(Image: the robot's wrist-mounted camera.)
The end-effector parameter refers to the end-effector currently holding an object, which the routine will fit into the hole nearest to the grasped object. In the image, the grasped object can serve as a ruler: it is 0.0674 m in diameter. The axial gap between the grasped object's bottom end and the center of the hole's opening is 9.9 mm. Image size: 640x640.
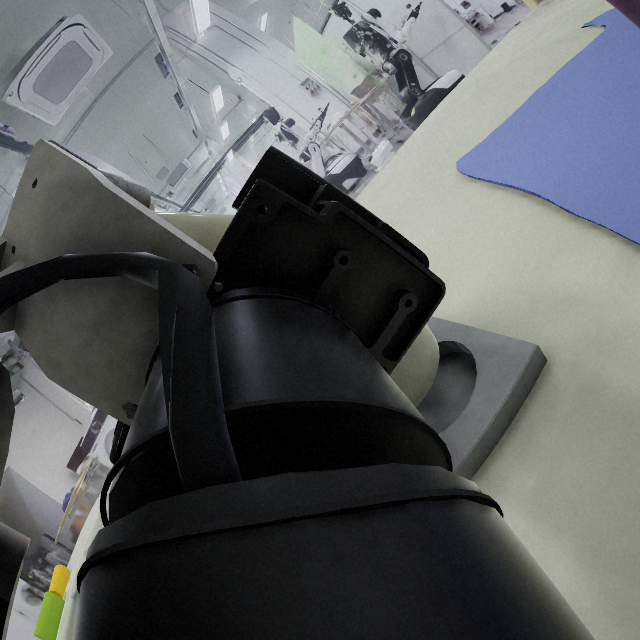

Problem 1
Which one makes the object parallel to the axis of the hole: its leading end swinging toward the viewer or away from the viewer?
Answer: Away
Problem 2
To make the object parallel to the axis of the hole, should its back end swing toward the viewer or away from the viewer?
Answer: Toward
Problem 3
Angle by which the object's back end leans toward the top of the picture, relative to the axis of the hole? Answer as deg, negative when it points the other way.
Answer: -9
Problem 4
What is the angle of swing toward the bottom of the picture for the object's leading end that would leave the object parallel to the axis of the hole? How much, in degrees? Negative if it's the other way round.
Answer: 9
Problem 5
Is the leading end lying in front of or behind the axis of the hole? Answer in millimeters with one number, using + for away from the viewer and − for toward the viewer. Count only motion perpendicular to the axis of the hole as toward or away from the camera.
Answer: 13.3
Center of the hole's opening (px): x=427, y=388
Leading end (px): x=405, y=374
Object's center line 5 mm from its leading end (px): x=399, y=371
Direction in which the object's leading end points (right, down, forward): [0.86, 0.46, 0.23]
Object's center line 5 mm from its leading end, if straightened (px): x=400, y=371
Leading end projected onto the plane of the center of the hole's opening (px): x=414, y=382
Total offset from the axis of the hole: 13.4 mm
